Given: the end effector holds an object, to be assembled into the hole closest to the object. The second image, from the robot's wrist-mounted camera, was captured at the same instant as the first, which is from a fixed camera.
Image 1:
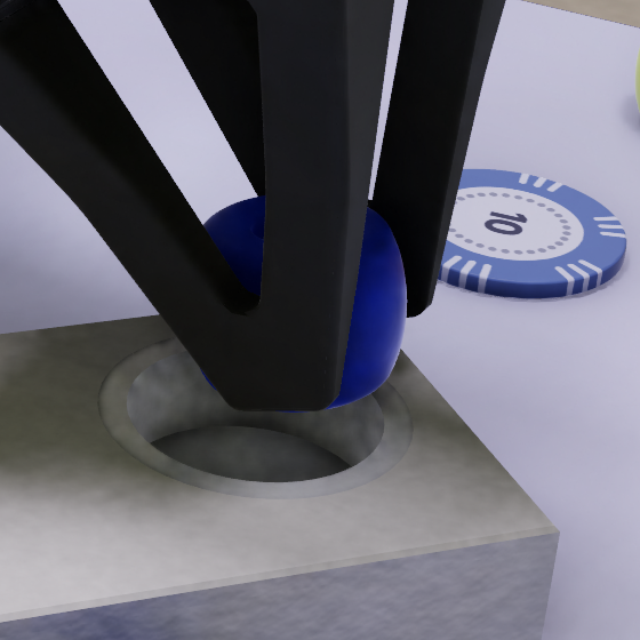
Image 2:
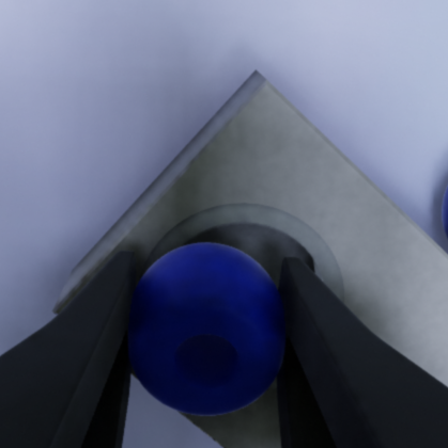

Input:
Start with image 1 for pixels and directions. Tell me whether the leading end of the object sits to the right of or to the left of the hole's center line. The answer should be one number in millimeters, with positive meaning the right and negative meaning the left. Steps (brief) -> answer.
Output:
Leading end at x=297, y=374, hole at x=255, y=411
Gap along the axis ≈ 3.0 mm
Pushed straight in, it lands at x=295, y=394
Its miss has a component of 37.4 px to the right
Scale that way ≈ 7.73 px/mm
Offset = 37.4 / 7.73 = 4.8 mm
Answer: 4.8

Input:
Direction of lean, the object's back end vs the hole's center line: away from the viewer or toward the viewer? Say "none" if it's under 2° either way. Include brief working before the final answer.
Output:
If it were straight, the object would be seen about 60° from end-on
It's seen about 63° from end-on
Its back end leans 63 - 60 = 3° away from the viewer, so its leading end points toward the viewer
Answer: away

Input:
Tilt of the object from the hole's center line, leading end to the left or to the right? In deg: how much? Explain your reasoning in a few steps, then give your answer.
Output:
Leading end at x=297, y=374
10 mm back along its center line: x=295, y=304
If it were straight, that would be at x=305, y=307
The difference has a component of 10.2 px to the left
At about 7.8 px/mm, that's 10.2 / 7.8 = 1.3 mm
Its back end leans asin(1.3 / 10) = 7° that way, so its leading end points to the right
Answer: 7° right

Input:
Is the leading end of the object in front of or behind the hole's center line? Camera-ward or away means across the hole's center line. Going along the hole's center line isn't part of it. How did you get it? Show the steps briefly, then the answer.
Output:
Image 1: leading end at x=297, y=374, hole at x=255, y=411
Image 2: leading end at x=206, y=296, hole at x=240, y=303
Let g be the gap along the axis, d the offset away from image 1's camera, and s the offset to the right in image 1
s ≈ 4.8 mm
In image 1 it looks 5.4 mm out along the axis: 0.86 g + 0.52 d = 5.4
In image 2 it looks -6.3 mm across the axis (right is positive): -0.98 d - 0.2 s = -6.3
Solving: g = 3.0 mm, d = 5.4 mm
Answer: behind
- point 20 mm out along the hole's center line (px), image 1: x=271, y=275
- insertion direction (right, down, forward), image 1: [-0.09, 0.89, 0.46]
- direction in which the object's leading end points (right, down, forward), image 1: [0.04, 0.92, 0.39]
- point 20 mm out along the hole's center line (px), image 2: x=247, y=349
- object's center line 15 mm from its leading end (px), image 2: x=206, y=341
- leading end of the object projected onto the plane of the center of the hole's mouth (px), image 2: x=205, y=290
